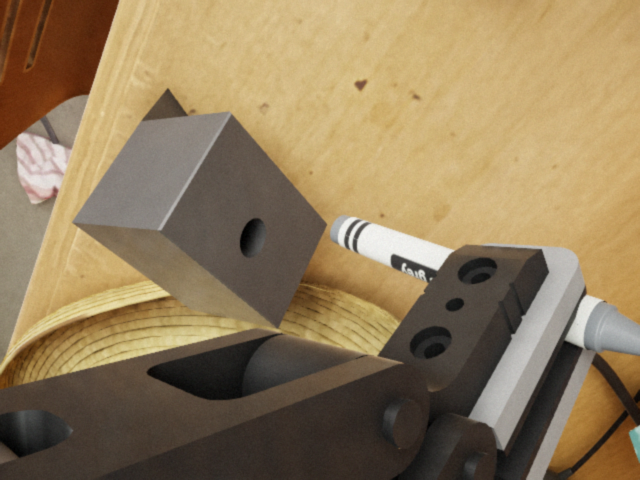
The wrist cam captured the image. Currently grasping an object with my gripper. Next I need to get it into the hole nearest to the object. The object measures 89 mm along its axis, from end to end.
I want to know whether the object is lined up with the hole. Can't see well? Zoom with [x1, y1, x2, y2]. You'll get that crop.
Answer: [210, 0, 560, 350]
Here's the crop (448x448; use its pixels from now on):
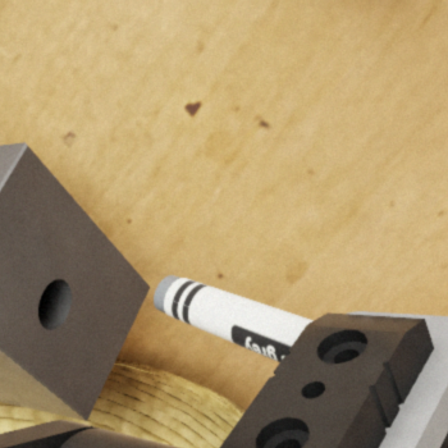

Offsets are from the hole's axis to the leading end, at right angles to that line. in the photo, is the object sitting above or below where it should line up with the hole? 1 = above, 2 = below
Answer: 1

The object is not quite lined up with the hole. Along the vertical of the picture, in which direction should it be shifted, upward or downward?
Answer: Downward

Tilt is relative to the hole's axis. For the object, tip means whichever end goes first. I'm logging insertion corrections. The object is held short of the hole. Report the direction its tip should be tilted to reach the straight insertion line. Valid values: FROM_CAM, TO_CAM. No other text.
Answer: TO_CAM

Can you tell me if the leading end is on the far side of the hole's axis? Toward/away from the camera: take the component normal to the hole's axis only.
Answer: yes

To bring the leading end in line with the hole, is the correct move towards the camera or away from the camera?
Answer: towards

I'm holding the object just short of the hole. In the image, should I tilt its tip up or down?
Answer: Down
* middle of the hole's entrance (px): (55, 304)
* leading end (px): (164, 292)
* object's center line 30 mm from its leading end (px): (257, 326)
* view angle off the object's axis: 36 deg
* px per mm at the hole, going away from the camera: 3.1
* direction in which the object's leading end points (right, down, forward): [-0.53, -0.22, 0.82]
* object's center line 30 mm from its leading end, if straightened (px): (291, 300)
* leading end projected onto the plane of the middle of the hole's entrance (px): (73, 286)
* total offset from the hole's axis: 7.0 mm
